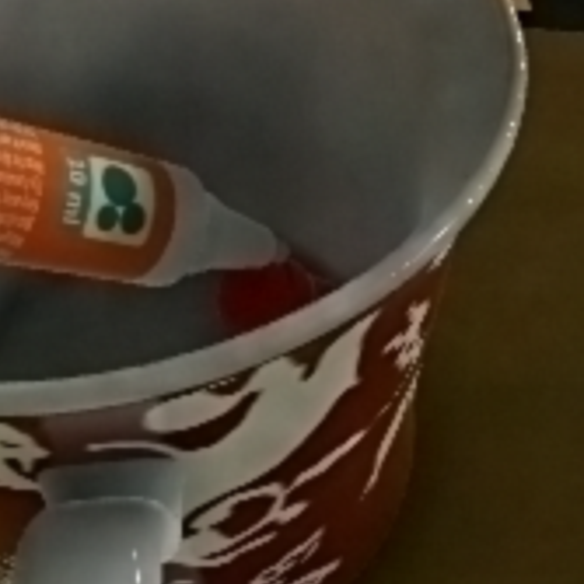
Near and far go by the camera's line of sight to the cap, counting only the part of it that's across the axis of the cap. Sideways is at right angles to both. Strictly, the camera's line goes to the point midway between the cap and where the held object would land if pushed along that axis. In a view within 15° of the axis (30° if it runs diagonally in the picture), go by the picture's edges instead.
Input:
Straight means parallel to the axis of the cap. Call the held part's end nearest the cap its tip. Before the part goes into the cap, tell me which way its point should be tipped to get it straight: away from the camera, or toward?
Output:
Away

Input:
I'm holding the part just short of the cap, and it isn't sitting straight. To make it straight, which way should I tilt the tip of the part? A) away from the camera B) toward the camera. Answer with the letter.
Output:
A

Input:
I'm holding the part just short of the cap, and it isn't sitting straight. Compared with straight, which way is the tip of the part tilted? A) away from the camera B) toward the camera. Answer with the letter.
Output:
B

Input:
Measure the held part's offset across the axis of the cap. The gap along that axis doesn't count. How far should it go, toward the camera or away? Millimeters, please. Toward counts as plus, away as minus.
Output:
-5 mm

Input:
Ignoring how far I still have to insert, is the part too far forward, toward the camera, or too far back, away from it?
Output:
It's too far forward.

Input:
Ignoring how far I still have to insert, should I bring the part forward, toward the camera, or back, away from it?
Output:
I should bring it back.

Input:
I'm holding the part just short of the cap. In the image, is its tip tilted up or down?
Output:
Up

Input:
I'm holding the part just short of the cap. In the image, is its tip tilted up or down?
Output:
Up

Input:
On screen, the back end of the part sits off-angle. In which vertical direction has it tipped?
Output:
Down

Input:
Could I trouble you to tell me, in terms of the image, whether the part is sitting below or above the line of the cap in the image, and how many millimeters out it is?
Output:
Above, 7 mm
